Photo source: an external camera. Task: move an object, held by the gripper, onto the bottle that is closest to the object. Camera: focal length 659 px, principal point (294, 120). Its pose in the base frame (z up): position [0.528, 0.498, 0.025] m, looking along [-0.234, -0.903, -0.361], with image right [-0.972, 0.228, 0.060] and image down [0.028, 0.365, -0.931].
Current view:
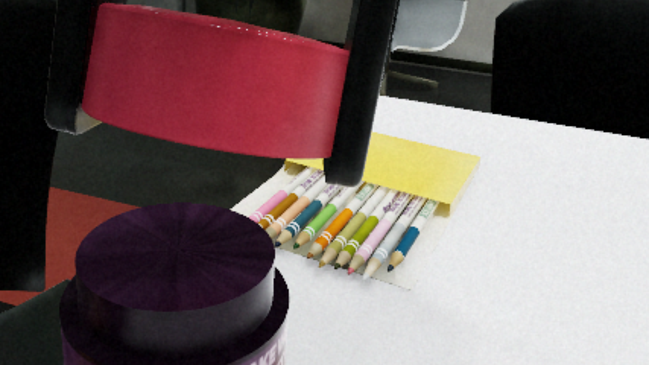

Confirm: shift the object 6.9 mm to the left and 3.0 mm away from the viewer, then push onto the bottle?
Not yet. Swing the object's back end 10° to the left and 14° toward the viewer, pivoting on its bottom. Then make that move, and push it straight on.
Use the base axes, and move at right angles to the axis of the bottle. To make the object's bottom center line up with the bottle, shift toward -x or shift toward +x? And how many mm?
6.6 mm +x
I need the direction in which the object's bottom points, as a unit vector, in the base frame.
[0.19, 0.23, -0.96]
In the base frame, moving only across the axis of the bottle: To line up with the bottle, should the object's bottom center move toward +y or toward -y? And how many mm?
3.6 mm -y
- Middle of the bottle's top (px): (177, 249)
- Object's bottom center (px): (211, 128)
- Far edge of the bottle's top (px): (179, 202)
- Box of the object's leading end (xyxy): [81, 103, 335, 159]
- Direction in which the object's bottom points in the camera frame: [-0.19, 0.98, 0.10]
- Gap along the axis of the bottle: 29.3 mm
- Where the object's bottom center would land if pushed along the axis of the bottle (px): (209, 256)
